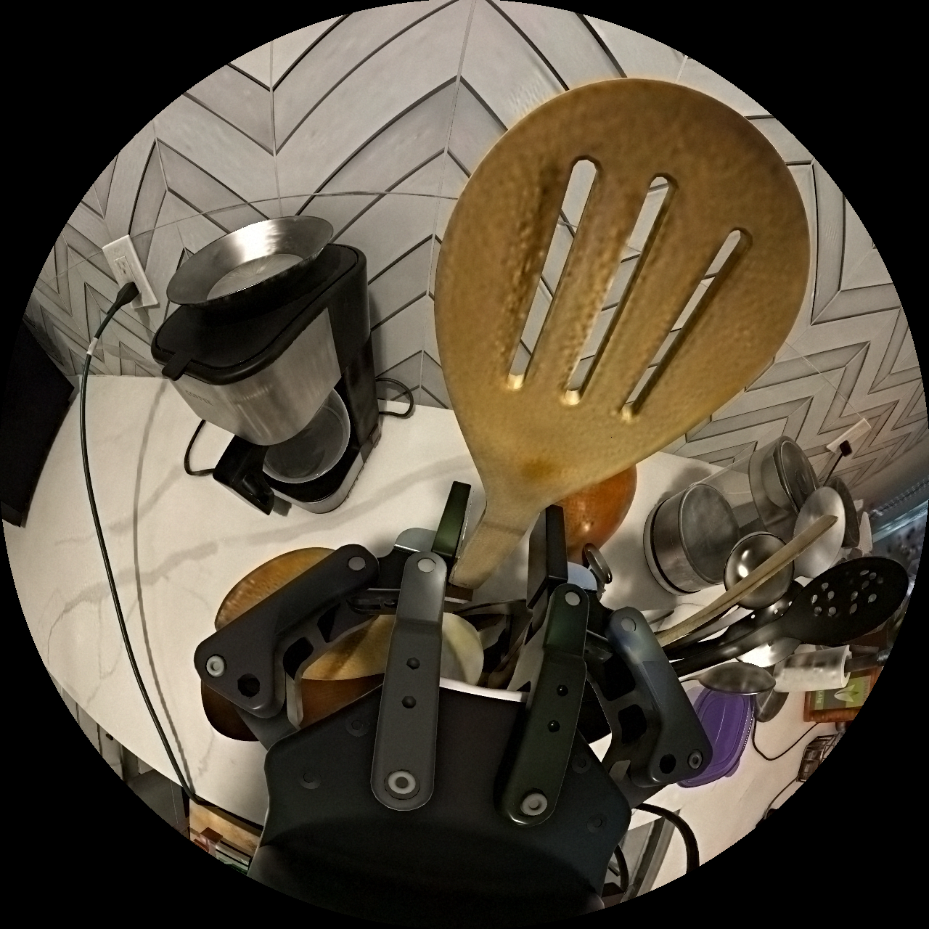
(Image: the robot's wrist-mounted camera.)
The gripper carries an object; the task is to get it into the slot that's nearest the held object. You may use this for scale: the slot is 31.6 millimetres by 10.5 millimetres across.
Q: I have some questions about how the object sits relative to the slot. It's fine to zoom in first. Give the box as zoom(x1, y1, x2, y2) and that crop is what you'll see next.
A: zoom(420, 550, 520, 650)
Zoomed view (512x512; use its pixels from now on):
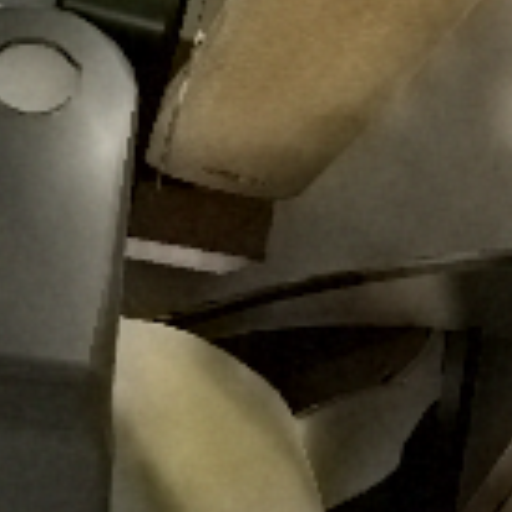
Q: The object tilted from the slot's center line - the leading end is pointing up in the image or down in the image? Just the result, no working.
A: down
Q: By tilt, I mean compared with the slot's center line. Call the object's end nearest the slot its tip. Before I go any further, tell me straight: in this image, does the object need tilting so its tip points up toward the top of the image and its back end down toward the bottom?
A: Yes
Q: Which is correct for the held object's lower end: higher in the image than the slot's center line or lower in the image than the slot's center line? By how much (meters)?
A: lower, 0.0066 m
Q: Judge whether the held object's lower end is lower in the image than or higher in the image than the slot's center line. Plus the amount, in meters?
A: lower, 0.0066 m
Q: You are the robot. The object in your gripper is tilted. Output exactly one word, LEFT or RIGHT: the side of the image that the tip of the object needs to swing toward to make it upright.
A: LEFT
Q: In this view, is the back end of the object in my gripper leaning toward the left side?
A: Yes
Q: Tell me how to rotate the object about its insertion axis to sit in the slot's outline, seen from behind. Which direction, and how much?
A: Counterclockwise, 5 degrees
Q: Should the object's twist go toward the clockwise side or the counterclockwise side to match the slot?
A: counterclockwise
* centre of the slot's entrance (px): (139, 152)
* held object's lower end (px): (216, 172)
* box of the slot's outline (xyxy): [53, 118, 221, 192]
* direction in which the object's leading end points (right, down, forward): [-0.10, 0.50, 0.86]
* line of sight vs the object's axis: 11 degrees
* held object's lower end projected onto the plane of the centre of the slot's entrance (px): (194, 187)
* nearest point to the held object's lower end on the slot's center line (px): (155, 134)
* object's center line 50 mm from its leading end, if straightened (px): (265, 138)
